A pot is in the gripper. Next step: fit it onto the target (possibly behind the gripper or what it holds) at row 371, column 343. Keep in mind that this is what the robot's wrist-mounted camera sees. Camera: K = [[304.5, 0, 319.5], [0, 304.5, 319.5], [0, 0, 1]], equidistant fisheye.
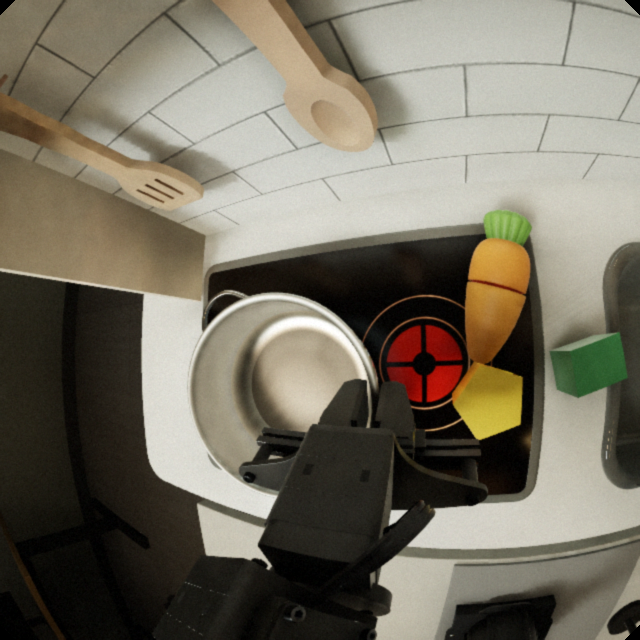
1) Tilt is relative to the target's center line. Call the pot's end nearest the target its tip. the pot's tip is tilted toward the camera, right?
no
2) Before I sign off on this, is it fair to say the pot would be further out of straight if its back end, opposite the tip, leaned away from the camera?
No
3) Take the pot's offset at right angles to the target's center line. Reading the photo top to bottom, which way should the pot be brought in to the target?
Toward the top
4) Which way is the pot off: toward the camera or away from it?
Away from the camera, 29 mm.
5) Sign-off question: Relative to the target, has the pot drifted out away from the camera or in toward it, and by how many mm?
Out away from the camera, 29 mm
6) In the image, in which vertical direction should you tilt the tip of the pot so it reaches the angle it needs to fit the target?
Down
